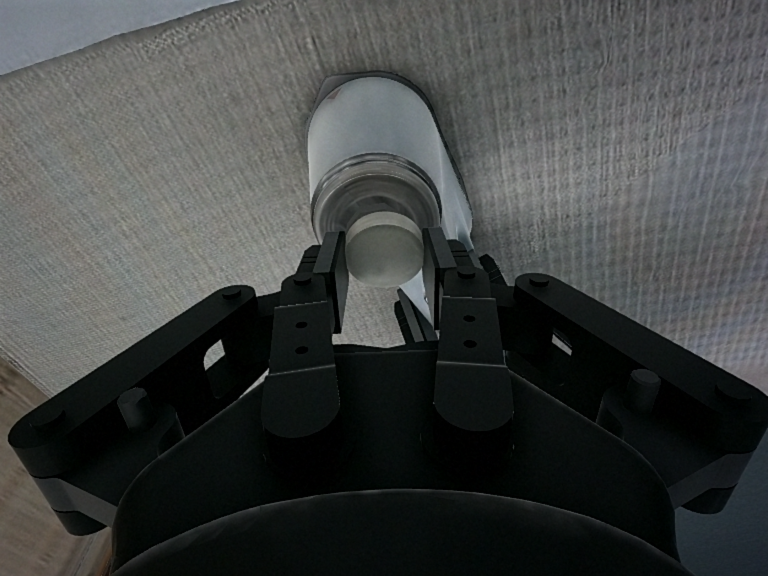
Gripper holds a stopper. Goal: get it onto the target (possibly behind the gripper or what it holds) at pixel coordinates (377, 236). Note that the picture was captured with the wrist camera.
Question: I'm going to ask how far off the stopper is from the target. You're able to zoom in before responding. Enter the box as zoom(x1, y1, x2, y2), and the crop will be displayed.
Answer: zoom(310, 180, 430, 300)
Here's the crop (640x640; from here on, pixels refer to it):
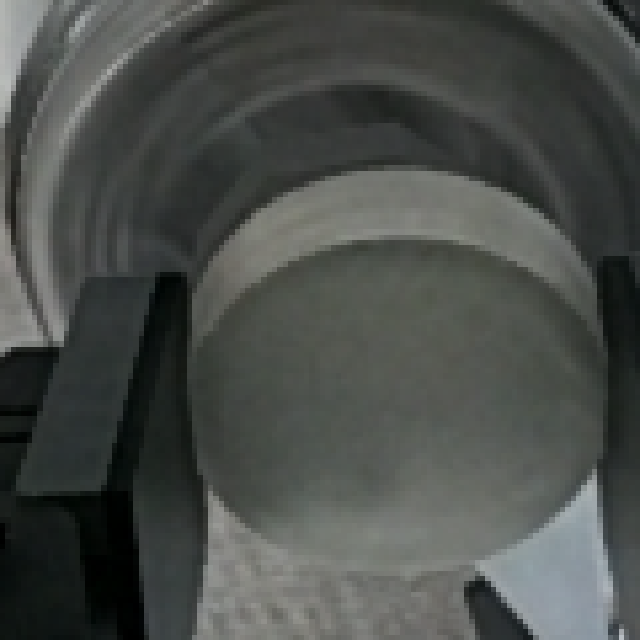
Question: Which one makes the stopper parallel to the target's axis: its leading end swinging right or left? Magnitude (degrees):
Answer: left, 0.2°
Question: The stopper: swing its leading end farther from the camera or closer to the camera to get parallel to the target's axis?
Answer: farther
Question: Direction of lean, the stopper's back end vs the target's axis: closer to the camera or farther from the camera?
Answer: farther
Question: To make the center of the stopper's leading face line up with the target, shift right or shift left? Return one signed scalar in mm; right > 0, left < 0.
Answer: -2.7
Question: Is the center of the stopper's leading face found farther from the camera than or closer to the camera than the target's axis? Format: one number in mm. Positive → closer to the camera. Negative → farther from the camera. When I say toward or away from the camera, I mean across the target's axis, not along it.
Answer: 0.4
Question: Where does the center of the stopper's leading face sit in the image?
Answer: [395, 348]
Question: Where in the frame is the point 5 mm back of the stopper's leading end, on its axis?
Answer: [397, 390]
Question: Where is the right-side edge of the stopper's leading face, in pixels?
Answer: [604, 340]
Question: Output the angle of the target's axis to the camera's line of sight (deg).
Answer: 30.7°
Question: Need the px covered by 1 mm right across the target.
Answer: 13.3
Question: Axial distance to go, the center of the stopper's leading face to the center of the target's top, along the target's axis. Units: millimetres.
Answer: 7.2 mm
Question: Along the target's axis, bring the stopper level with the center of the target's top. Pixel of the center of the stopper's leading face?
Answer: [393, 297]
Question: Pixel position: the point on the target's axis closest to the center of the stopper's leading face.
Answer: [358, 354]
